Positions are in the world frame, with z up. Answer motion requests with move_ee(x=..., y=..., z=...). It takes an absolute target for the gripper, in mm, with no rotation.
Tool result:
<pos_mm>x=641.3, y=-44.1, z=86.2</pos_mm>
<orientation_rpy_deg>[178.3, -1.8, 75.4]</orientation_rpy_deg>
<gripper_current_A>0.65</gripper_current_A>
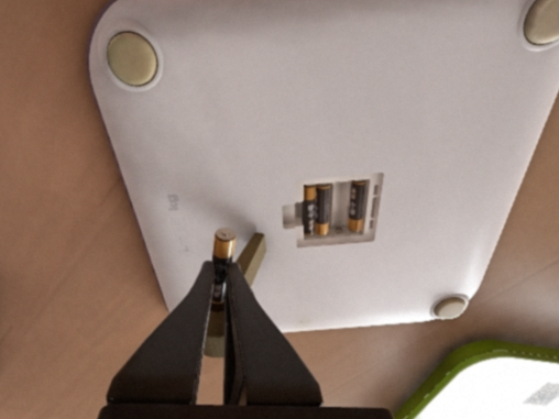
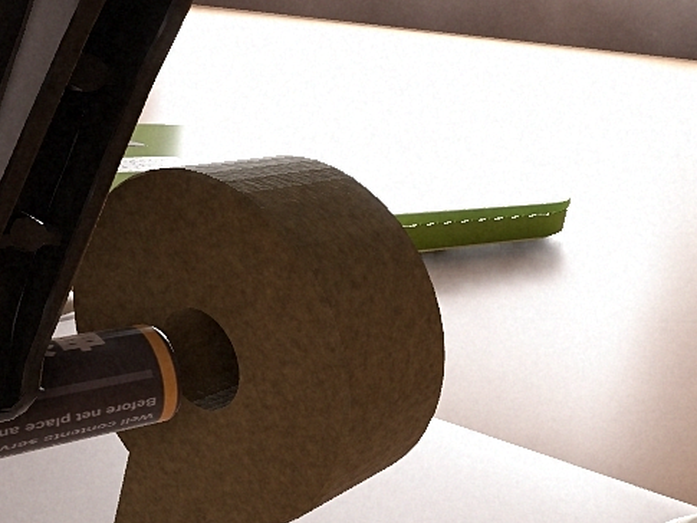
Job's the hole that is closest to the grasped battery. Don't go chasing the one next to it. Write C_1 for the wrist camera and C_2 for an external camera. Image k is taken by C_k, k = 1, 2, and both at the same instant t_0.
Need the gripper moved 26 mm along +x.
move_ee(x=667.3, y=-44.1, z=86.2)
